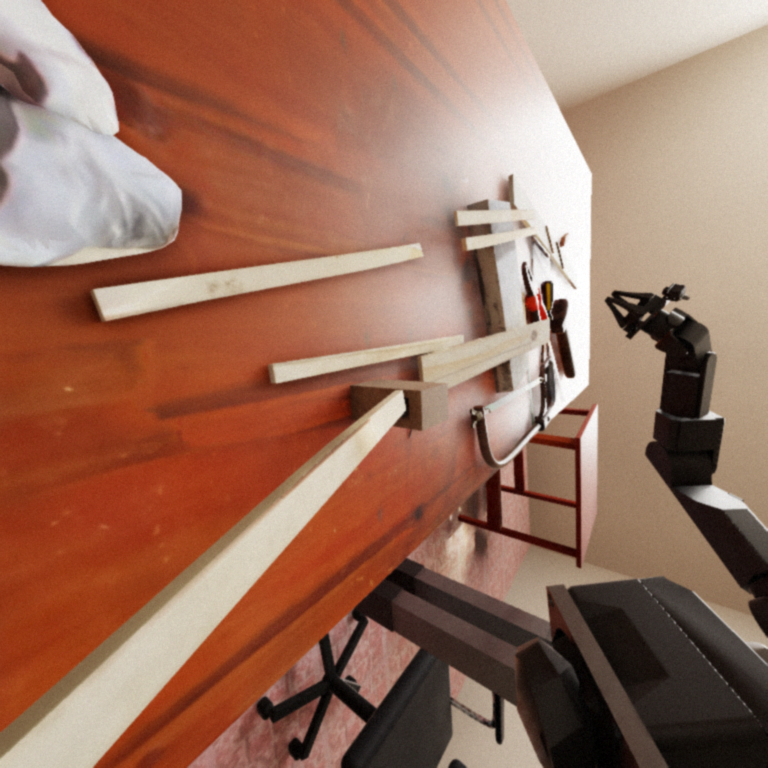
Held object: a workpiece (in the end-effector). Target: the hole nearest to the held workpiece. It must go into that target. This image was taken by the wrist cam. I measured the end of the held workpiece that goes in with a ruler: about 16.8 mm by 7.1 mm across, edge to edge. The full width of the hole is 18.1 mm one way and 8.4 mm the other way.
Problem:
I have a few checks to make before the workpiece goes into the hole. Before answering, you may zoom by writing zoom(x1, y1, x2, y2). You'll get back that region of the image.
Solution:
zoom(320, 340, 440, 460)
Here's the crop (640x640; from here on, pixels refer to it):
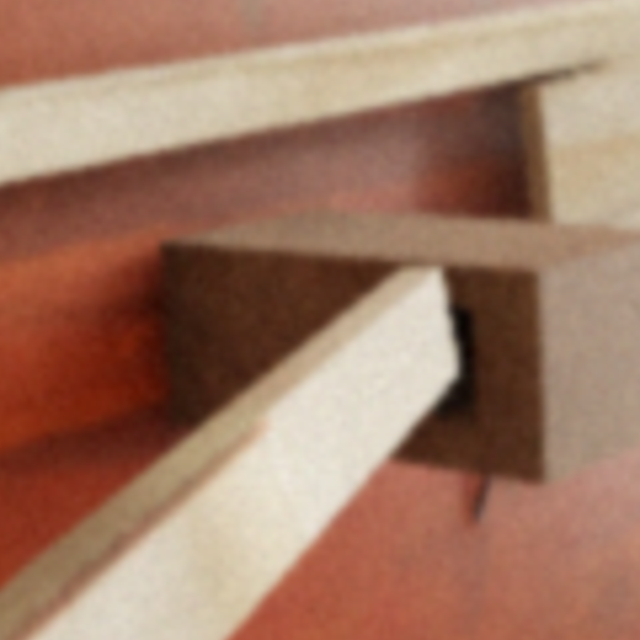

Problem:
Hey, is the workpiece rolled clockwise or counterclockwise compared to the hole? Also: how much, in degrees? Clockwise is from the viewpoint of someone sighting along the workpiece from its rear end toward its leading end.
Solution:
counterclockwise, 3°

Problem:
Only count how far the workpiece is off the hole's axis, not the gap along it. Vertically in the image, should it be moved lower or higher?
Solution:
Lower

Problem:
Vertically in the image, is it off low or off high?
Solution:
High
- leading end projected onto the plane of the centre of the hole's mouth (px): (491, 302)
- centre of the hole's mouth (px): (451, 364)

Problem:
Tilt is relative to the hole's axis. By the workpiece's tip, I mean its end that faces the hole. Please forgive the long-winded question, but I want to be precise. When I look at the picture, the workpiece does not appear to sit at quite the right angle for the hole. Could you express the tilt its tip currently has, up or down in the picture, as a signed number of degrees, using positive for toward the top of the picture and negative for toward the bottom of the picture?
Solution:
+13°

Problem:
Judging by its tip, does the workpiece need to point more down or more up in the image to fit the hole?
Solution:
down
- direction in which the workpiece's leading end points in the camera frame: [0.37, -0.28, 0.89]
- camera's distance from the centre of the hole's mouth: 27.5 cm
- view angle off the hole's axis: 38°
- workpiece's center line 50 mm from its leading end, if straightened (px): (186, 393)
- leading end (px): (431, 320)

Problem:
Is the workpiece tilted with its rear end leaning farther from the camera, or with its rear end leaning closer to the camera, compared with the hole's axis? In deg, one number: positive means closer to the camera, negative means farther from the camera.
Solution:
13

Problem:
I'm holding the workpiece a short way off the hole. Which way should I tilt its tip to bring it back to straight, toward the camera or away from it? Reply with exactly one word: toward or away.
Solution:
toward
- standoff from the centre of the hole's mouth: 0.0150 m

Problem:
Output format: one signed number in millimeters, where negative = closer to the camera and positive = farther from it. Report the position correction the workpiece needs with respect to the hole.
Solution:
10.5

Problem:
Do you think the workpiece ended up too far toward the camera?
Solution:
Yes
